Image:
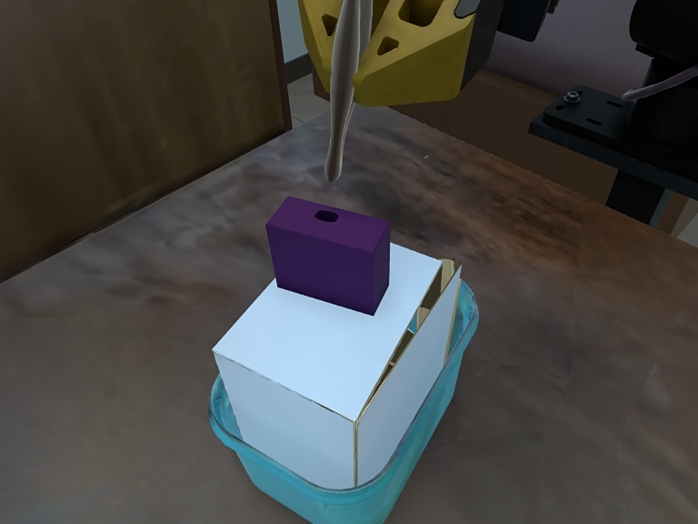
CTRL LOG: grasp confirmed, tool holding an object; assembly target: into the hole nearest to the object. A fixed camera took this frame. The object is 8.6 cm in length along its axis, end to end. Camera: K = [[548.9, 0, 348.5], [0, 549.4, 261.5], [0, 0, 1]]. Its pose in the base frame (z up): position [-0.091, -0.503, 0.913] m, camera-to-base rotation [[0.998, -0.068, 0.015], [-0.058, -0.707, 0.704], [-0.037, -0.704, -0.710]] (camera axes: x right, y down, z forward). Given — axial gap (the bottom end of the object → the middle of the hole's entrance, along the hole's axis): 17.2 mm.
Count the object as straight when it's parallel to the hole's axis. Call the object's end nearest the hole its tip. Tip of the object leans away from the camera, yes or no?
Yes
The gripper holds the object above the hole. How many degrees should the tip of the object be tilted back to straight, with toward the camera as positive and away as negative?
+5°
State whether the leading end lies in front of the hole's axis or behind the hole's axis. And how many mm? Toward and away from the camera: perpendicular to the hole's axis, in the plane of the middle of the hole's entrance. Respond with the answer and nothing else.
0 mm
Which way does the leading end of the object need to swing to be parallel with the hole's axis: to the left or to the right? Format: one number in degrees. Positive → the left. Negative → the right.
-10
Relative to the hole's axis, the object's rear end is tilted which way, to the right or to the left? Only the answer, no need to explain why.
Right
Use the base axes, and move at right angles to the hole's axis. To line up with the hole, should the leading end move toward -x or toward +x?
-x
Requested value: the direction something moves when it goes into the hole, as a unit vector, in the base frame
[0.00, 0.00, -1.00]
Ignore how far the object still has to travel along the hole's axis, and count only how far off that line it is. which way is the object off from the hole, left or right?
right
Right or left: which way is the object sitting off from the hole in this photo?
right
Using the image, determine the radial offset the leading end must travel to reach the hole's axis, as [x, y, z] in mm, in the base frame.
[-3.0, -0.4, 0.0]
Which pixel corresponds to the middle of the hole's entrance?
[326, 216]
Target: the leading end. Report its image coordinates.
[331, 179]
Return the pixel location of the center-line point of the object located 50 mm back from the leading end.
[350, 55]
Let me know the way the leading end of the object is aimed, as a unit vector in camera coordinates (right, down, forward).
[-0.14, 0.65, 0.75]
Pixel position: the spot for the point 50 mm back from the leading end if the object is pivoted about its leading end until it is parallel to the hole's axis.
[321, 49]
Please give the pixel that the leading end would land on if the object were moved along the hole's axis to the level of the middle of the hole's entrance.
[334, 214]
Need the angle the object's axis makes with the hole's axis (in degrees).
11°
